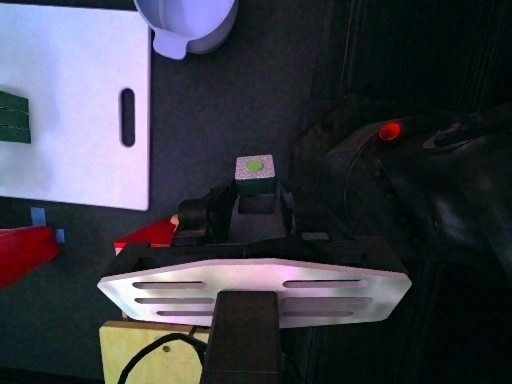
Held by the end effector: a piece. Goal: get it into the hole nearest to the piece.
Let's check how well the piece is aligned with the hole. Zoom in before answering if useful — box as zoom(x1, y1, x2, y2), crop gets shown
zoom(210, 150, 310, 250)
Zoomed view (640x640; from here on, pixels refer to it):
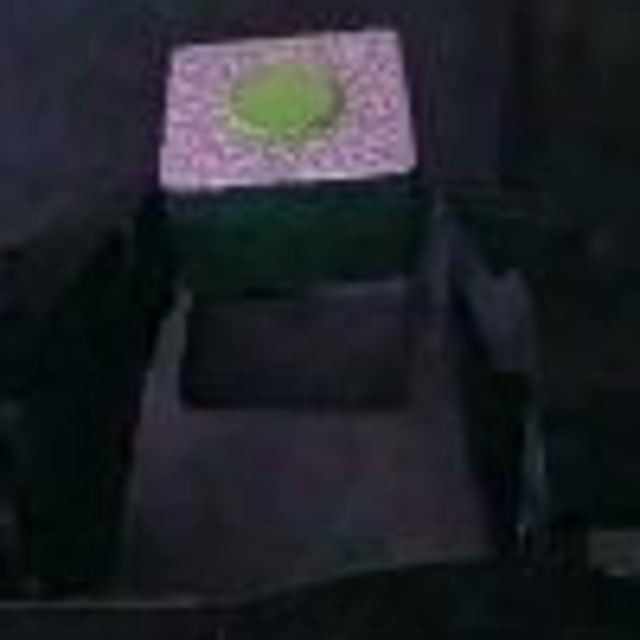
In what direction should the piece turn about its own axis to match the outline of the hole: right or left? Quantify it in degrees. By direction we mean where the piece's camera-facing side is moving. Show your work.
Across its leading end, its midline runs from (185, 218) to (411, 200)
Matched to the hole, that would run from (186, 214) to (411, 204)
So it's rolled about 3° right
Final answer: left, 3°
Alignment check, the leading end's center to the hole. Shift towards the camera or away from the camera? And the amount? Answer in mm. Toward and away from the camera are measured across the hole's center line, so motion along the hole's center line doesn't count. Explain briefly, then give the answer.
Leading end at (298, 209), hole at (298, 324)
Gap along the axis ≈ 30.2 mm
Pushed straight in, it lands at (302, 337)
Its miss has a component of 12.9 px towards the camera
Scale that way ≈ 3.92 px/mm
Offset = 12.9 / 3.92 = 3.3 mm
Final answer: away, 3.3 mm
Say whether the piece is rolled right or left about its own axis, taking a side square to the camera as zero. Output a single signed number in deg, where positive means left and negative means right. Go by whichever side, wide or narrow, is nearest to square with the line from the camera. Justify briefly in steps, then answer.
Across its leading end, its midline runs from (185, 218) to (411, 200)
Square to the camera, that would run from (185, 221) to (410, 197)
So it's rolled about 3° left
Final answer: 3
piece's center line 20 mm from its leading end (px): (287, 109)
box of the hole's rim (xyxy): [173, 248, 416, 413]
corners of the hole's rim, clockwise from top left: (197, 248), (407, 248), (416, 413), (173, 411)
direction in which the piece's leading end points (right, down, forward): [0.09, 0.73, 0.68]
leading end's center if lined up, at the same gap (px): (293, 197)
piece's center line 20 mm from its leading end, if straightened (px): (294, 109)
